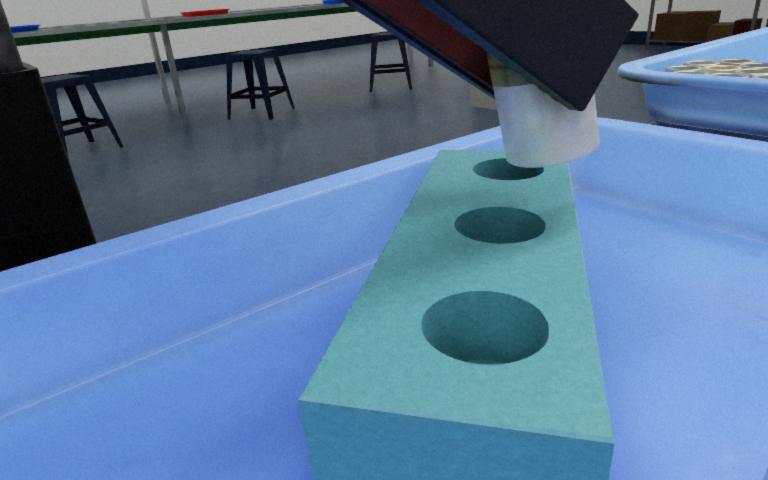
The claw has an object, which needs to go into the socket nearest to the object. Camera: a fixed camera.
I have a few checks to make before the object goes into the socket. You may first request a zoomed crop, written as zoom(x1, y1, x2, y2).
zoom(400, 0, 740, 340)
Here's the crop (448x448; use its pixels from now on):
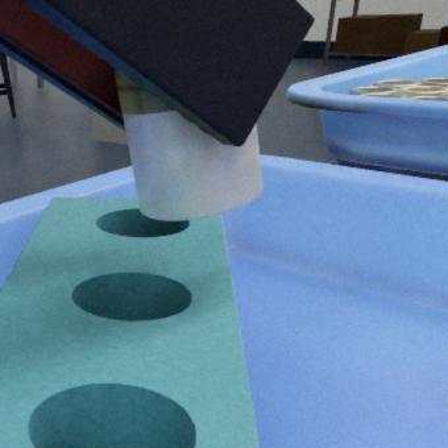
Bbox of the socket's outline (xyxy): [71, 272, 191, 320]
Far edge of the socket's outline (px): (134, 272)
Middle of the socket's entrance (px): (131, 294)
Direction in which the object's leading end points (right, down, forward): [0.26, 0.88, 0.39]
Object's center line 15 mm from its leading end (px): (189, 123)
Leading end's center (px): (200, 199)

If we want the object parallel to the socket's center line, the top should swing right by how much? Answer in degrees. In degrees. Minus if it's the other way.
11

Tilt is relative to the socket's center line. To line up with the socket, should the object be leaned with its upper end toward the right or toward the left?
Its upper end should be leaned toward the right.
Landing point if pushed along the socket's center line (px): (194, 282)

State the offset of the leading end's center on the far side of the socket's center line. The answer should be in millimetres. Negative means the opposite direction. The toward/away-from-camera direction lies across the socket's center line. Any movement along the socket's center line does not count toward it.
7

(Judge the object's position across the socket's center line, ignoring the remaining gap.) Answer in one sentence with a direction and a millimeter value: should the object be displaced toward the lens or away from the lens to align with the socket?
It should be displaced 7 mm toward the lens.
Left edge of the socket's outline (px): (72, 292)
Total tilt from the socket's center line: 11°
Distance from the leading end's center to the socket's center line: 14 mm
